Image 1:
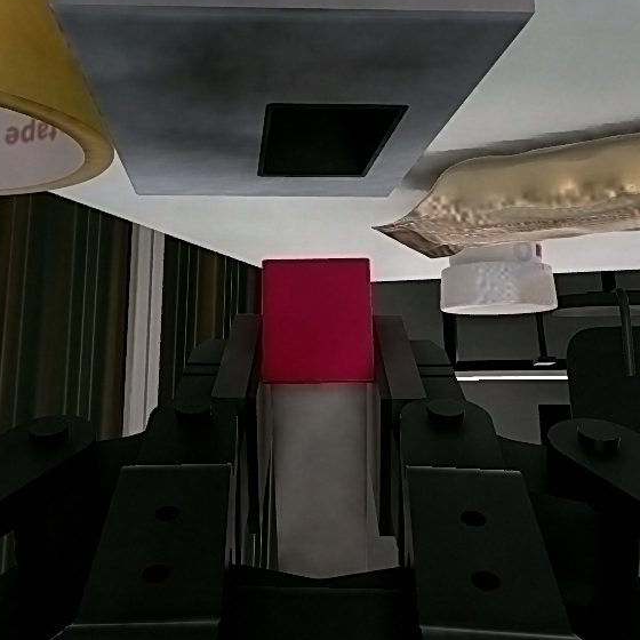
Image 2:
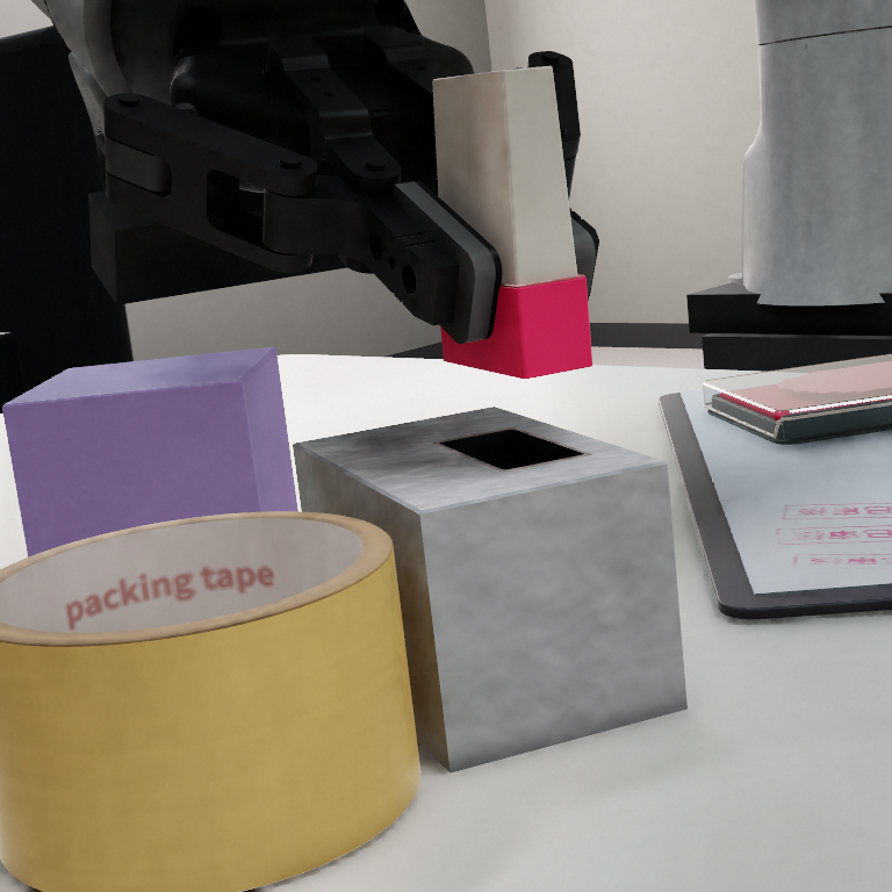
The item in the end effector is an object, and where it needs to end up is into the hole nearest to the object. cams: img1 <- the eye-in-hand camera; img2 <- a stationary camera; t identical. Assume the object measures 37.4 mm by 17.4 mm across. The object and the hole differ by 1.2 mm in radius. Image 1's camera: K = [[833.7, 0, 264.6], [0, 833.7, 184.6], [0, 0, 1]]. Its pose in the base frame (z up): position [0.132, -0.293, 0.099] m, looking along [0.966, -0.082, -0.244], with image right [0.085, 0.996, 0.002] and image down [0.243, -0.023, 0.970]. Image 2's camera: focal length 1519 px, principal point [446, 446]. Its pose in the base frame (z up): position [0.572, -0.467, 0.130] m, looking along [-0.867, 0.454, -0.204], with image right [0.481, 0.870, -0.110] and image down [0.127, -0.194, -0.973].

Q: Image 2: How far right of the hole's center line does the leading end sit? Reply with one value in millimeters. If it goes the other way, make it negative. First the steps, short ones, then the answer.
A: Leading end at [515, 363], hole at [508, 448]
Gap along the axis ≈ 21.0 mm
Pushed straight in, it lands at [525, 455]
Its miss has a component of 15.6 px right
Scale that way ≈ 4.39 px/mm
Offset = 15.6 / 4.39 = 3.6 mm
Answer: 3.6
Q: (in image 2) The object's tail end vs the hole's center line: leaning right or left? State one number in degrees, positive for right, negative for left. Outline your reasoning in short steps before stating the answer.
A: Leading end at [515, 363]
50 mm back along its center line: [495, 135]
If it were straight, that would be at [492, 135]
The difference has a component of 3.6 px right
At about 4.66 px/mm, that's 3.6 / 4.66 = 0.8 mm
Its tail end leans asin(0.8 / 50) = 1° that way, so its leading end points left
Answer: 1
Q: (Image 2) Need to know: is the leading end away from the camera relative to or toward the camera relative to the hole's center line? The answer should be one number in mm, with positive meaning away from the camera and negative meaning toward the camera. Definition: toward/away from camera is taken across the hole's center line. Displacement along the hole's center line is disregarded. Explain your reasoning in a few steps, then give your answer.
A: Image 2: leading end at [515, 363], hole at [508, 448]
Image 1: leading end at [315, 272], hole at [322, 145]
Let g be the gap along the axis, d the offset away from image 2's camera, and s the offset to the right in image 2
s ≈ 3.5 mm
In image 2 it looks 18.5 mm out along the axis: 0.98 g + 0.21 d = 18.5
In image 1 it looks -1.7 mm across the axis (right is positive): 0.49 d + 0.87 s = -1.7
Solving: g = 21.0 mm, d = -9.7 mm
Answer: -9.7
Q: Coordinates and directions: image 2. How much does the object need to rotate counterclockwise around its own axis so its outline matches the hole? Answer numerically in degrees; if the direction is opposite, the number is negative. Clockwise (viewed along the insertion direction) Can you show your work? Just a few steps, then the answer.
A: Across its leading end, its midline runs from [481, 370] to [549, 357]
Matched to the hole, that would run from [479, 369] to [550, 358]
So it's rolled about 6° counterclockwise
Answer: -6
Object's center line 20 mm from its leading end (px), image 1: [318, 385]
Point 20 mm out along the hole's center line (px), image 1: [325, 257]
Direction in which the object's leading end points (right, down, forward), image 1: [-0.01, -0.97, 0.22]
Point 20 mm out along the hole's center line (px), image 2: [499, 363]
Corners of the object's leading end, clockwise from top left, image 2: [442, 361], [507, 349], [594, 366], [524, 379]
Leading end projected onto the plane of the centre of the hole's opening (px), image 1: [313, 161]
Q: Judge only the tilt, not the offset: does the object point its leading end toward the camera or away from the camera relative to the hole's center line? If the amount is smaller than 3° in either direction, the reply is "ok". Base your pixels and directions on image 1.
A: ok
